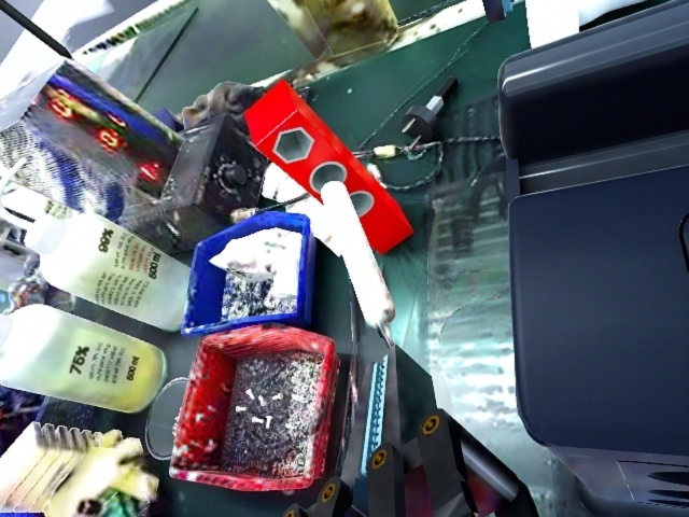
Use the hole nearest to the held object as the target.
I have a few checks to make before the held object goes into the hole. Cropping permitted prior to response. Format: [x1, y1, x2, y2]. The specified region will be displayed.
[260, 130, 400, 270]
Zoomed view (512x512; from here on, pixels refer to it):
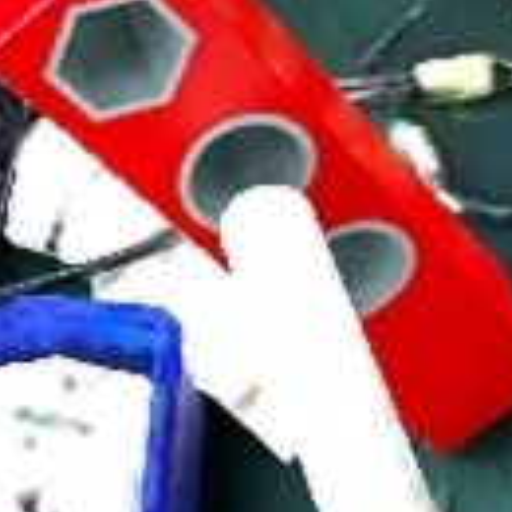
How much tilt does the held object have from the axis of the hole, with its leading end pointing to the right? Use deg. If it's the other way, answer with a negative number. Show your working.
Leading end at [261, 214]
50 mm back along its center line: [339, 409]
If it were straight, that would be at [348, 409]
The difference has a component of 9.0 px to the left
At about 6.28 px/mm, that's 9.0 / 6.28 = 1.4 mm
Its rear end leans asin(1.4 / 50) = 2° that way, so its leading end points to the right
=> 2
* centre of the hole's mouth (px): [247, 175]
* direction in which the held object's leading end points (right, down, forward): [-0.27, -0.72, 0.64]
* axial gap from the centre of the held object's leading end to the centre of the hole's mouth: 14.2 mm
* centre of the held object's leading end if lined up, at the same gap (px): [268, 223]
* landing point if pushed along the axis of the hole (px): [239, 166]
